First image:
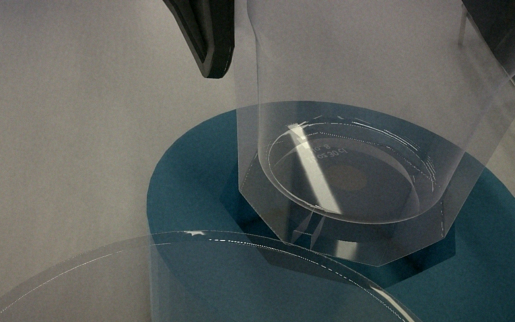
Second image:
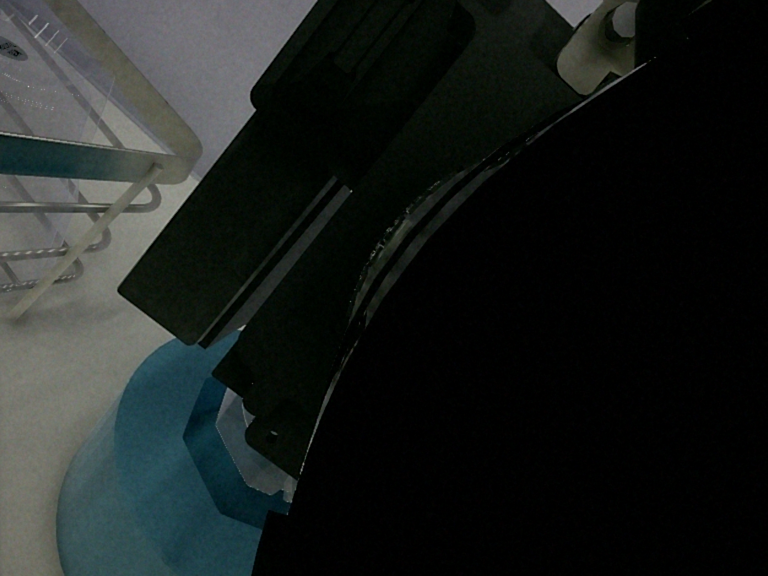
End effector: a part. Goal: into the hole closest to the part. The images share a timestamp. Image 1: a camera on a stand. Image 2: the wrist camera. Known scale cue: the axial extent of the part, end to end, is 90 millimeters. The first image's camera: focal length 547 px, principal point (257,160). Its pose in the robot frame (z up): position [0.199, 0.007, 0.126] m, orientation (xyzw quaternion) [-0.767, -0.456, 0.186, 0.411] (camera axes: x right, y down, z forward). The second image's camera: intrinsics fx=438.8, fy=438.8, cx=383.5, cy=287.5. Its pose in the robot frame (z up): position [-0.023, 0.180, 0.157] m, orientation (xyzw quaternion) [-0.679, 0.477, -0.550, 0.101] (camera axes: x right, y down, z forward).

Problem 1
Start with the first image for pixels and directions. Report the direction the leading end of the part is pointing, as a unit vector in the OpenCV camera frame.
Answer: [-0.10, 0.81, 0.58]
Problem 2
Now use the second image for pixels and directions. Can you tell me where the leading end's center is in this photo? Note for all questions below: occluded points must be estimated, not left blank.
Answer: (288,430)
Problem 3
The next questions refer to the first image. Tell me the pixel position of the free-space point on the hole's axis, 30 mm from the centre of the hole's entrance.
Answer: (357,117)
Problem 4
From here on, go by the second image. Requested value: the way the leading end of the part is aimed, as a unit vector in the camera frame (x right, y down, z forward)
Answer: [-0.64, 0.66, 0.39]
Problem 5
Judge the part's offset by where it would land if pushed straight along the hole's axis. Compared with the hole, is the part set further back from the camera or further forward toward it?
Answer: Further back
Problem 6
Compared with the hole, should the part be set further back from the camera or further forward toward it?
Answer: Further forward
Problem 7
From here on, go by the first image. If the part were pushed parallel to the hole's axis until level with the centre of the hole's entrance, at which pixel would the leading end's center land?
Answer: (340,204)
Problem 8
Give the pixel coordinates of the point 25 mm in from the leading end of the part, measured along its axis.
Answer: (359,121)
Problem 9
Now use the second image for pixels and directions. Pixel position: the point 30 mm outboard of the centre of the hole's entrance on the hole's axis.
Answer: (316,402)
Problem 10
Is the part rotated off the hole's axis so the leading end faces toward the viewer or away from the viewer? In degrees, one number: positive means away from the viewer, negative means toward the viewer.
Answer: 1
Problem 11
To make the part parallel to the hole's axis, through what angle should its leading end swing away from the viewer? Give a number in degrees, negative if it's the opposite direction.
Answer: -1
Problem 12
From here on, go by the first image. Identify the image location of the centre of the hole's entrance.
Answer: (339,196)
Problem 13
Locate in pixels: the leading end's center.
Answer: (343,189)
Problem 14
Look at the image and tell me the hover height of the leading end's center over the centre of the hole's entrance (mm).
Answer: 6.1 mm
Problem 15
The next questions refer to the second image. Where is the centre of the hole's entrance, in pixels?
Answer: (274,442)
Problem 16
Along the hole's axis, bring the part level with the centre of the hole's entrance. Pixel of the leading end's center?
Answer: (280,437)
